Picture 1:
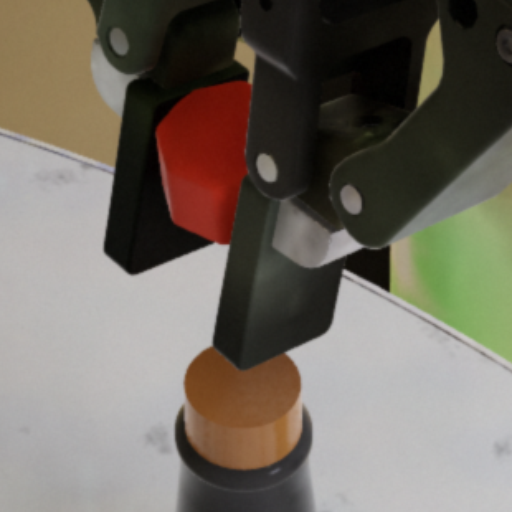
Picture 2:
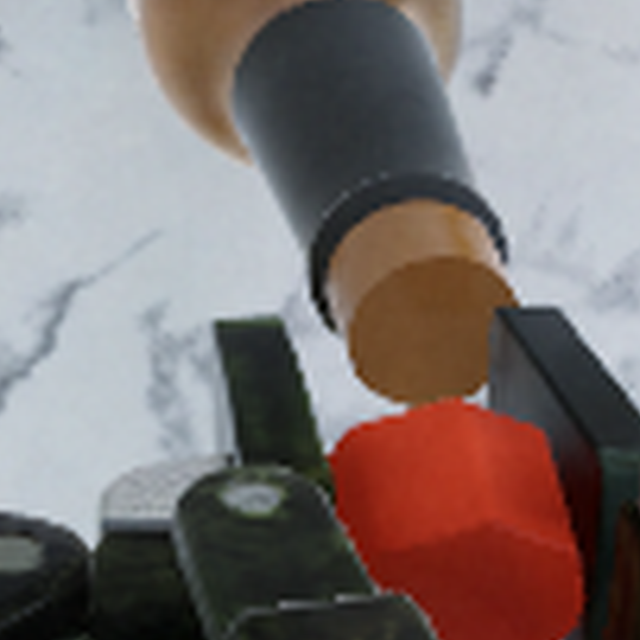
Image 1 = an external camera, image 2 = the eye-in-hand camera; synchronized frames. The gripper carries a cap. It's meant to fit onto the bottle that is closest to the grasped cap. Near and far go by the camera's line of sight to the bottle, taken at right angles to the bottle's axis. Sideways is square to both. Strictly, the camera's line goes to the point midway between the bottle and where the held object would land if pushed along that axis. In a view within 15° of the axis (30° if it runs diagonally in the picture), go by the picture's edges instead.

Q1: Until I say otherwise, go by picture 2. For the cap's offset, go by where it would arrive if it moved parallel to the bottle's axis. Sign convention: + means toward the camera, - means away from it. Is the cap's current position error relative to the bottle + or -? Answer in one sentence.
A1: The error is +.
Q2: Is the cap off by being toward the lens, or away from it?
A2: Toward the lens, 9.6 mm.
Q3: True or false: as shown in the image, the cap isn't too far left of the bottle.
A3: False
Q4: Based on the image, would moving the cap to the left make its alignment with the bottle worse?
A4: Yes
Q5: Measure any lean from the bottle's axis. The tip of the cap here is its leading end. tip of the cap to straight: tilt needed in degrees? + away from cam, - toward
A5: +6°
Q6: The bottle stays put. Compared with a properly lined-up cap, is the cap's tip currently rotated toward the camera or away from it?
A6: The tip is rotated 6° toward the camera.
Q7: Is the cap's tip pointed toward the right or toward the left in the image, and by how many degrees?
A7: Toward the right, 3°
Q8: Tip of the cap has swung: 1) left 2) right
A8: 2
